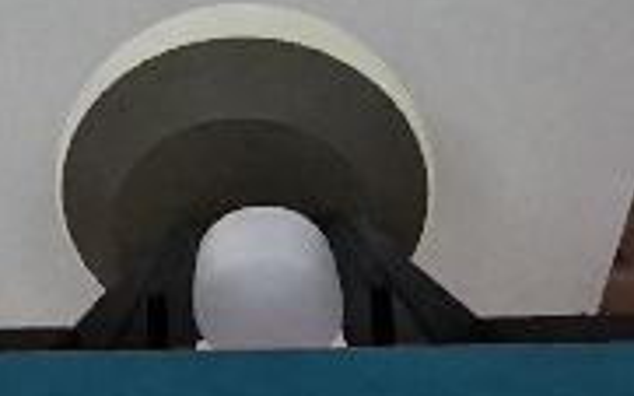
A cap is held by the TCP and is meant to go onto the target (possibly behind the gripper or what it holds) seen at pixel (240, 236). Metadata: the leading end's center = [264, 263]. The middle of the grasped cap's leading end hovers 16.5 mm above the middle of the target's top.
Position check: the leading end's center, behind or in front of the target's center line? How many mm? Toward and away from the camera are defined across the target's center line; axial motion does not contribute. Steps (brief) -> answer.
Leading end at [264, 263], target at [240, 236]
Gap along the axis ≈ 16.5 mm
Pushed straight on, it lands at [260, 220]
Its miss has a component of 15.4 px toward the viewer
Scale that way ≈ 3.11 px/mm
Offset = 15.4 / 3.11 = 5.0 mm
=> 5.0 mm in front
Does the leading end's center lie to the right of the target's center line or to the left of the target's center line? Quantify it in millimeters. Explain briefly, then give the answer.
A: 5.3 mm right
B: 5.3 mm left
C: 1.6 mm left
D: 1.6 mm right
Leading end at [264, 263], target at [240, 236]
Gap along the axis ≈ 16.5 mm
Pushed straight on, it lands at [260, 220]
Its miss has a component of 20.3 px to the right
Scale that way ≈ 3.8 px/mm
Offset = 20.3 / 3.8 = 5.3 mm
=> A
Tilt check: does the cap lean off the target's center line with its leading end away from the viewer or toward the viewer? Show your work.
If it were straight, the cap would be seen about 41° from end-on
It's seen about 36° from end-on
Its rear end leans 41 - 36 = 5° toward the viewer, so its leading end points away from the viewer
=> Away
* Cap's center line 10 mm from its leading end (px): [266, 293]
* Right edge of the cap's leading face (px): [332, 262]
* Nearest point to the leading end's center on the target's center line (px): [242, 281]
